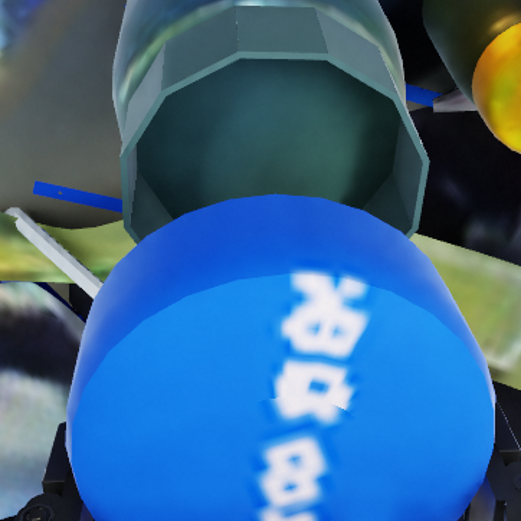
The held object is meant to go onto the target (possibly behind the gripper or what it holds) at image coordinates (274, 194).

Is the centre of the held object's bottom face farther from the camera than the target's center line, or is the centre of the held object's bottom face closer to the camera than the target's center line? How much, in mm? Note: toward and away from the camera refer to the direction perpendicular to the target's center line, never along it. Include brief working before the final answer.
Leading end at (272, 362), target at (274, 194)
Gap along the axis ≈ 32.1 mm
Pushed straight on, it lands at (263, 264)
Its miss has a component of 68.0 px farther from the camera
Scale that way ≈ 3.73 px/mm
Offset = 68.0 / 3.73 = 18.2 mm
Answer: farther, 18.2 mm

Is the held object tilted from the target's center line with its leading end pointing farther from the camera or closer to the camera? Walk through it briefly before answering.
Leading end at (272, 362)
30 mm back along its center line: (284, 470)
If it were straight, that would be at (284, 486)
The difference has a component of 14.6 px closer to the camera
At about 3.99 px/mm, that's 14.6 / 3.99 = 3.7 mm
Its rear end leans asin(3.7 / 30) = 7° that way, so its leading end points farther from the camera
Answer: farther
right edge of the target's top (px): (429, 177)
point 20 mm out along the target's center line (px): (281, 248)
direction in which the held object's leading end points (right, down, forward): [-0.06, -0.45, 0.89]
